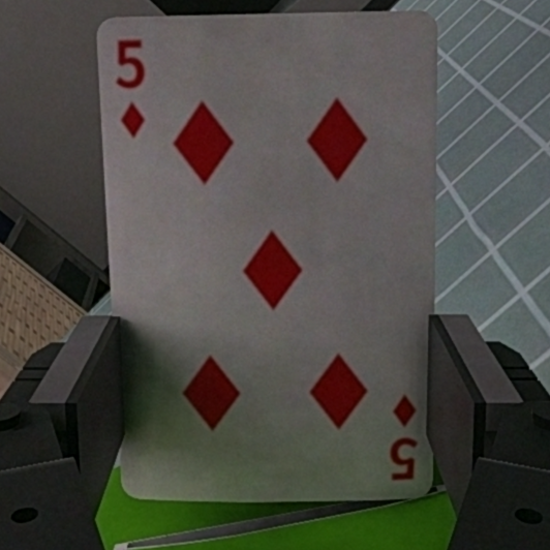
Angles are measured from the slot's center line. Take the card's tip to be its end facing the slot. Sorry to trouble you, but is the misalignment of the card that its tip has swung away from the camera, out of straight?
Yes
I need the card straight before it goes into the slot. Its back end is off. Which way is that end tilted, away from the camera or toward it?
Toward the camera.
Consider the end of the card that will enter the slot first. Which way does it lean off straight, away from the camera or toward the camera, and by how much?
Away from the camera, 2°
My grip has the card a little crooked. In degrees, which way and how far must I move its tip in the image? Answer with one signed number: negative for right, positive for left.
-11°
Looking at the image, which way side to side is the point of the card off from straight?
Left
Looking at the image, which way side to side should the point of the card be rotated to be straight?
Right
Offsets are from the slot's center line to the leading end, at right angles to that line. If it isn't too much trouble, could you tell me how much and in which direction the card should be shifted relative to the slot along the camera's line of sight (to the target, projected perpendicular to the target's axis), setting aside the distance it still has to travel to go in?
1.6 mm away from the camera
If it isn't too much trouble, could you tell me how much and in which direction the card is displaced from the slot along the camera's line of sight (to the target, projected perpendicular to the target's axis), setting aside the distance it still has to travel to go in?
1.6 mm toward the camera
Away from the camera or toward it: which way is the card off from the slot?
toward
